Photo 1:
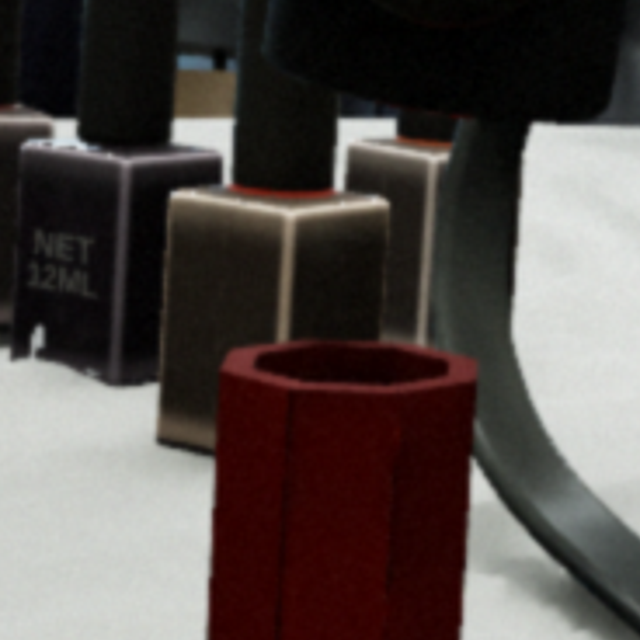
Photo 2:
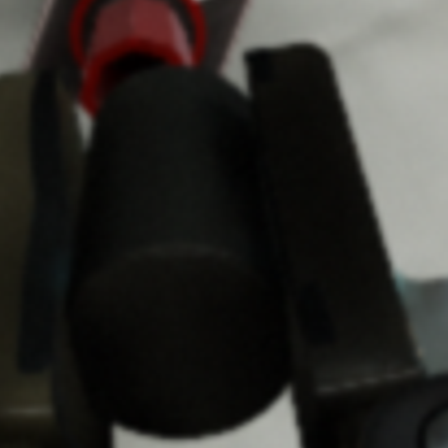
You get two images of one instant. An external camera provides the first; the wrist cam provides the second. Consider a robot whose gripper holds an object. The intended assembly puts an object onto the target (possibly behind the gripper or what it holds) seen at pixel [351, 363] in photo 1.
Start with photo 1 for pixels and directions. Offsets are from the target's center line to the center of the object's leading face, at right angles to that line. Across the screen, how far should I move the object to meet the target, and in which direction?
3.2 mm to the left
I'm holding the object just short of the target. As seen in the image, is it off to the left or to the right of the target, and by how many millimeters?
To the right, 3.2 mm
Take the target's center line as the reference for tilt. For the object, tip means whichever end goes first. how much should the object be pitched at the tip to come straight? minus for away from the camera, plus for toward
+6°
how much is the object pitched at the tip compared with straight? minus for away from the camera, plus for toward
-6°
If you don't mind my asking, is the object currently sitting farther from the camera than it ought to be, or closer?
farther
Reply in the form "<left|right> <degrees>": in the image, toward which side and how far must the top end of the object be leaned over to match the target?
left 5
